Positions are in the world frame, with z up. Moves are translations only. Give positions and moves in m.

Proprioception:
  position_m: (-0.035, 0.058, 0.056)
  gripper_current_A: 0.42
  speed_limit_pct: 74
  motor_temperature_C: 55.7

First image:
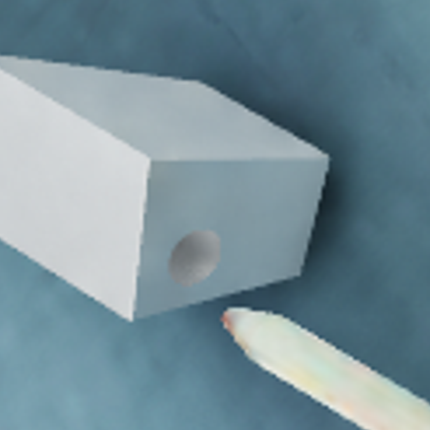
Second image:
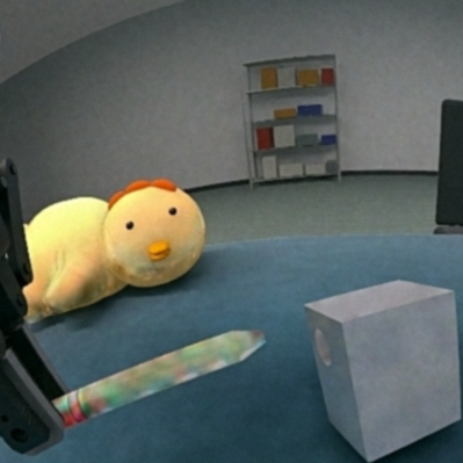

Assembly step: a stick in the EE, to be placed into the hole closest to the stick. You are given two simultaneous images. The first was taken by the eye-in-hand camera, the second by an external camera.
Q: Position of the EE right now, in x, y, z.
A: (-0.035, 0.058, 0.056)

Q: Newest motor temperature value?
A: 55.7 C

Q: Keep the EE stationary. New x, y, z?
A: (-0.035, 0.058, 0.056)
